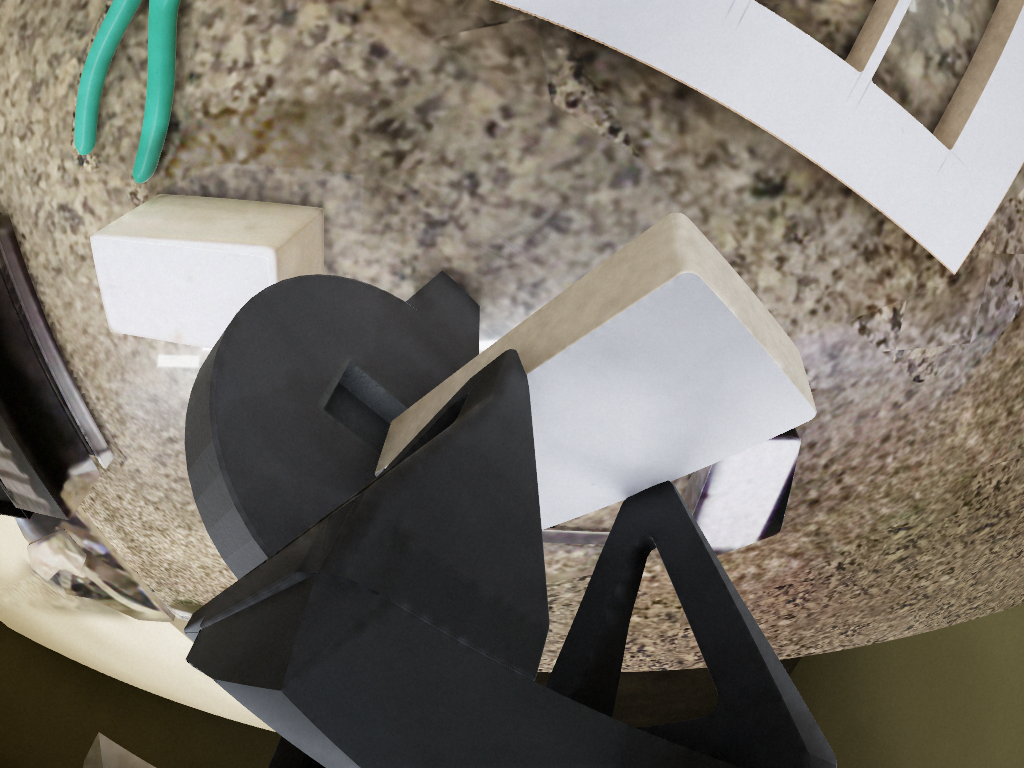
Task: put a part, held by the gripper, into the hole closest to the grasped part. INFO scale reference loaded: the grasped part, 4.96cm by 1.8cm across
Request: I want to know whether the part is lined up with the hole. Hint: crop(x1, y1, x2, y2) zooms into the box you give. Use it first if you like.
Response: crop(250, 70, 880, 700)
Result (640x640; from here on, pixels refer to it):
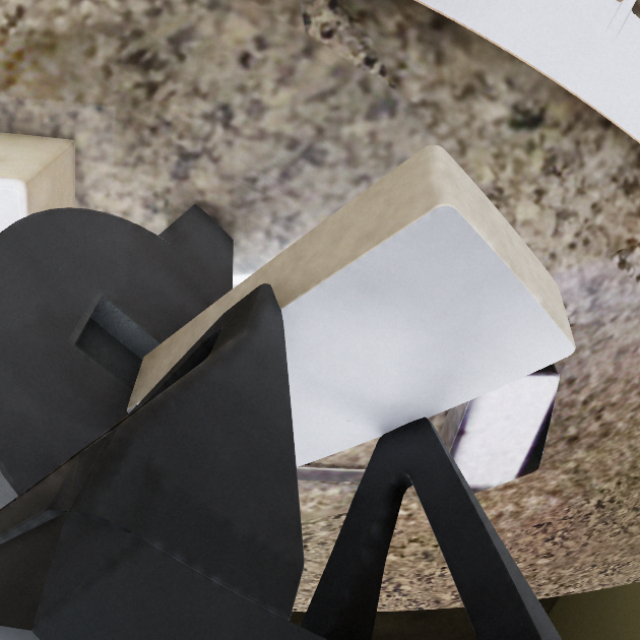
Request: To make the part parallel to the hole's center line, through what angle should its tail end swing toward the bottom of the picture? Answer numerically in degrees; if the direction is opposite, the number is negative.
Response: -1.2
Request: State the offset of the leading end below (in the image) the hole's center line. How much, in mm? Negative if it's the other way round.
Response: 19.2
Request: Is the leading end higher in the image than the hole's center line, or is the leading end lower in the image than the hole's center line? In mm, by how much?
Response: Lower, 19.2 mm
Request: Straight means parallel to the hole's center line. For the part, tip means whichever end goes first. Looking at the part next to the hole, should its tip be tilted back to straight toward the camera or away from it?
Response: Its tip should be tilted back toward the camera.
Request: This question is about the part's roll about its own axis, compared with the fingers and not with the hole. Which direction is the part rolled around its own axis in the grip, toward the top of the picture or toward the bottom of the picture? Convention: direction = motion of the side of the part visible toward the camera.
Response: Down
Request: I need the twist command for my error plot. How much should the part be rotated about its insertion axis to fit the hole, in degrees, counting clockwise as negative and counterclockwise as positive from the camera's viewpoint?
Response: -6.9°
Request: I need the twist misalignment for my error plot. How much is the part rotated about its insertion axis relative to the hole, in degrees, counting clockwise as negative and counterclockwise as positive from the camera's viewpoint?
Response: 6.9°
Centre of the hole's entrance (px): (158, 375)
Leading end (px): (202, 422)
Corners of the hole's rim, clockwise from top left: (102, 295), (227, 398), (216, 452), (74, 344)
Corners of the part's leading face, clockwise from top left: (141, 359), (268, 429), (260, 479), (123, 412)
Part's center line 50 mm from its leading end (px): (323, 359)
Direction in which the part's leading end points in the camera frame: [-0.65, 0.42, 0.63]
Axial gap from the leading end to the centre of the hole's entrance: 5.8 mm
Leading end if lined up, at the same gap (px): (170, 366)
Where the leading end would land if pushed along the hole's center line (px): (189, 429)
